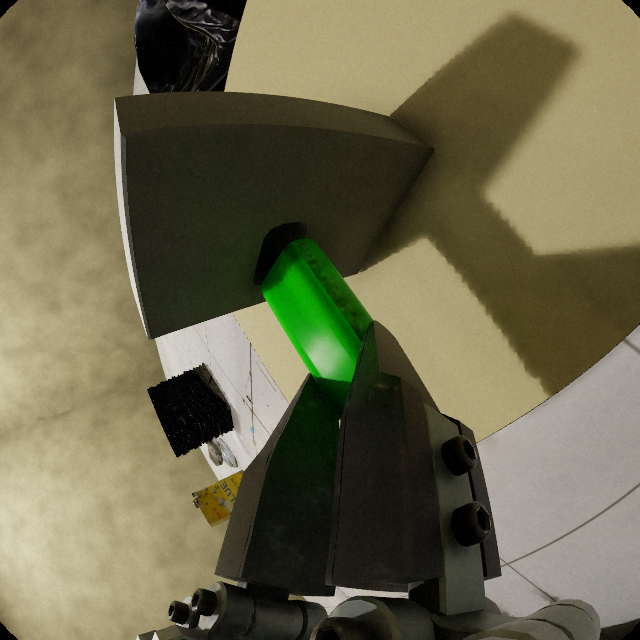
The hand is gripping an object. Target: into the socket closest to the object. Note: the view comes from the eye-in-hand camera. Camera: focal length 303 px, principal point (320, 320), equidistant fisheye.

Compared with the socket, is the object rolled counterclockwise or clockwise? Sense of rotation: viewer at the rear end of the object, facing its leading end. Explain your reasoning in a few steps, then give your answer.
Across its leading end, its midline runs from (270, 291) to (305, 238)
Matched to the socket, that would run from (277, 289) to (298, 239)
So it's rolled about 13° clockwise
Answer: Clockwise

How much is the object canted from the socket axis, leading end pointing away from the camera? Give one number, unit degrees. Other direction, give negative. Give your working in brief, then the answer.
If it were straight, the object would be seen about 59° from end-on
It's seen about 62° from end-on
Its rear end leans 62 - 59 = 3° away from the camera, so its leading end points towards the camera
Answer: -3

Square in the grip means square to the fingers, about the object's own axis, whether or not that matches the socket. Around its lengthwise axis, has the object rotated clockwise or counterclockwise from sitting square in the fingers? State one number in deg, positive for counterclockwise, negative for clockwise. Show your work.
Across its leading end, its midline runs from (270, 291) to (305, 238)
Square in the fingers, that would run from (265, 291) to (310, 239)
So it's rolled about 11° counterclockwise
Answer: 11

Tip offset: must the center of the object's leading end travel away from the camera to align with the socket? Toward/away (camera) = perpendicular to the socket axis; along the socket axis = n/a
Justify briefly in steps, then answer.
Leading end at (286, 266), socket at (279, 255)
Gap along the axis ≈ 3.3 mm
Pushed straight in, it lands at (281, 259)
Its miss has a component of 3.9 px away from the camera
Scale that way ≈ 1.81 px/mm
Offset = 3.9 / 1.81 = 2.2 mm
Answer: No
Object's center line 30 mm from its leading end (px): (343, 349)
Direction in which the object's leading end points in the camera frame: [-0.54, -0.80, 0.28]
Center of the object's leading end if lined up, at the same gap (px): (284, 263)
